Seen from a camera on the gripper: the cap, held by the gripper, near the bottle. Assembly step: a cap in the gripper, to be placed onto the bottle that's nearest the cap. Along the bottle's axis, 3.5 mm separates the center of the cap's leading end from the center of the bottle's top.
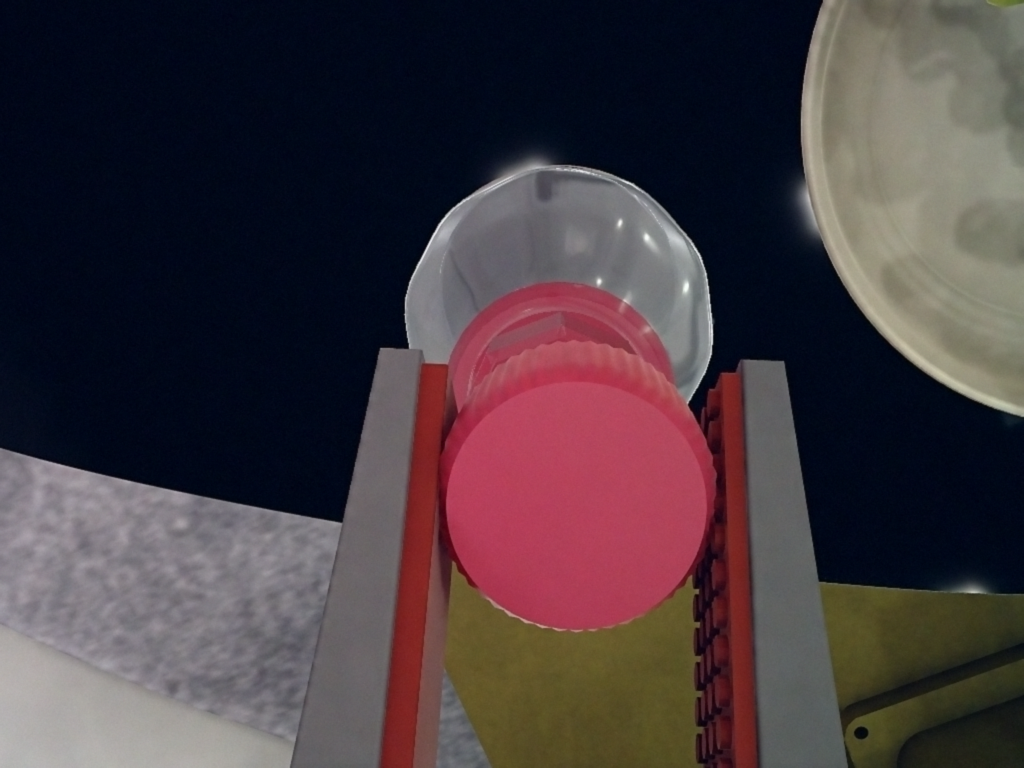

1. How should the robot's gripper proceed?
Shift the cap 1.7 mm to the left and 3.8 mm nearer to the camera. Then push it straight on.
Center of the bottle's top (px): (558, 427)
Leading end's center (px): (574, 465)
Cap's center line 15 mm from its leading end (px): (575, 506)
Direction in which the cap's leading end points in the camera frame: [0.06, -0.20, 0.98]
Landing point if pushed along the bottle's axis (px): (574, 457)
